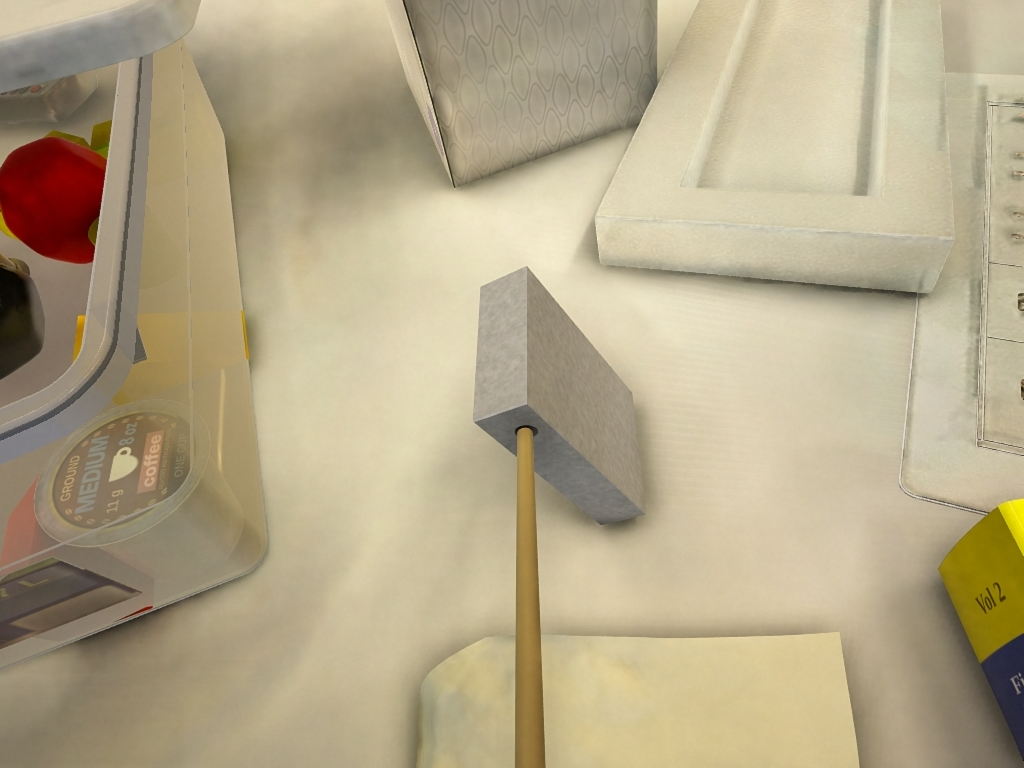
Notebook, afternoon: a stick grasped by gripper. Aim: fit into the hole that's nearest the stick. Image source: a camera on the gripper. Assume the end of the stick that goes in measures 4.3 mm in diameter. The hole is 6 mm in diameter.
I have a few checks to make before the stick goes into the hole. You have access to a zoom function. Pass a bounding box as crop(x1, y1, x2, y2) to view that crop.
crop(470, 400, 610, 540)
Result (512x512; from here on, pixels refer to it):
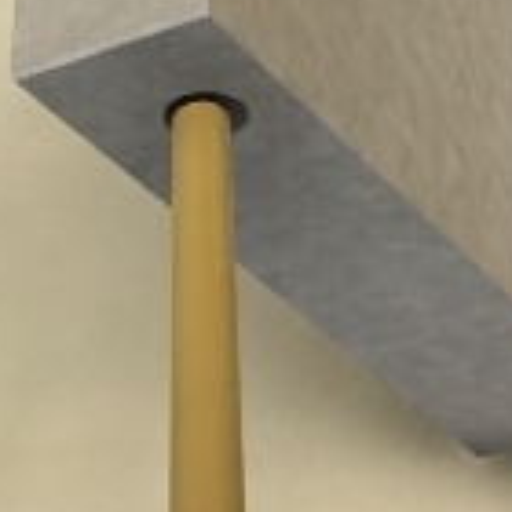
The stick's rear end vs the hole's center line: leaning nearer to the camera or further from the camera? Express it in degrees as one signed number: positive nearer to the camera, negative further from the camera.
11.0
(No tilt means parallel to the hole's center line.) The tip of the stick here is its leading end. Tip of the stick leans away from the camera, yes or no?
Yes
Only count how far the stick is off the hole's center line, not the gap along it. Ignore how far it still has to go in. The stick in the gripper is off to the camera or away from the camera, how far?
To the camera, 4.4 mm.
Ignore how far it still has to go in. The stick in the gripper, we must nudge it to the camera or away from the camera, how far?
Away from the camera, 4.4 mm.
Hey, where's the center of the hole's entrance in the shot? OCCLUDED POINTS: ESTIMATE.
[206, 115]
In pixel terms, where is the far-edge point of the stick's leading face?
[201, 137]
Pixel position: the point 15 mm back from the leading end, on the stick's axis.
[204, 296]
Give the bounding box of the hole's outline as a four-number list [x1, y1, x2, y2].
[162, 92, 249, 138]
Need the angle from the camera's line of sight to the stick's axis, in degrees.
47.1
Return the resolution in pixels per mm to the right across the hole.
14.6
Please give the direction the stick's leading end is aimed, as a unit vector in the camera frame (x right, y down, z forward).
[0.00, -0.68, 0.73]
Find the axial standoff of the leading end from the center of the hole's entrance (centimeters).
0.30
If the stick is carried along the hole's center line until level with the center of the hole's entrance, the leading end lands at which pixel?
[201, 80]
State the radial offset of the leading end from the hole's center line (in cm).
0.45
